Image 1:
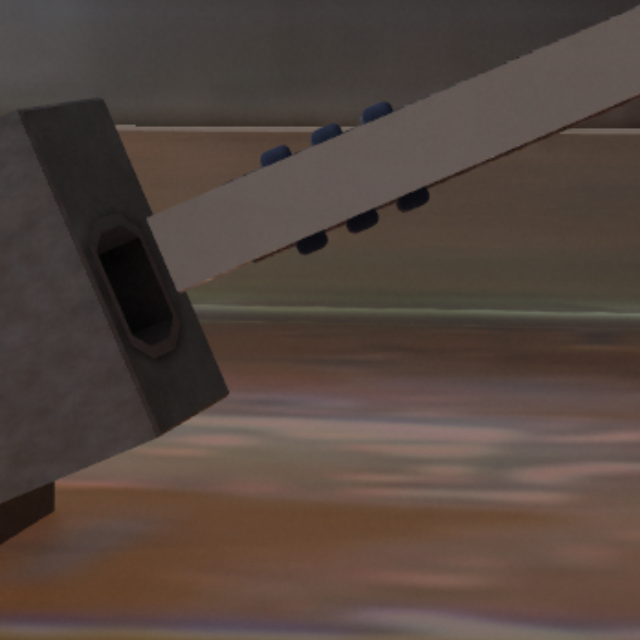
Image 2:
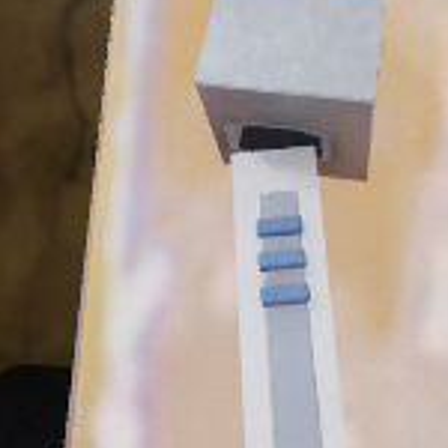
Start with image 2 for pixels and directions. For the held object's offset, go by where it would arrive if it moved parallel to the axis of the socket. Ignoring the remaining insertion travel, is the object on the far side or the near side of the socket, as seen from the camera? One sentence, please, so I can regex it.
It is on the near side.
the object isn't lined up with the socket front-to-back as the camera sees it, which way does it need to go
back, away from the camera
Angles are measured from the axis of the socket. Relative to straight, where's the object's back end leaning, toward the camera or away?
It's leaning toward the camera.
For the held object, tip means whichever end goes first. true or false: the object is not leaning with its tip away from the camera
false
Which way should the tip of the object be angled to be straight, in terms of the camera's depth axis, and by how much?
Toward the camera, 2°
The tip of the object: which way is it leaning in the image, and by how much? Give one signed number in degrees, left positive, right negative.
14°
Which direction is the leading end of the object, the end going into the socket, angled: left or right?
left
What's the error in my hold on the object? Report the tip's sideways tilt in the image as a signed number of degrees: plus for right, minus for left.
-14°
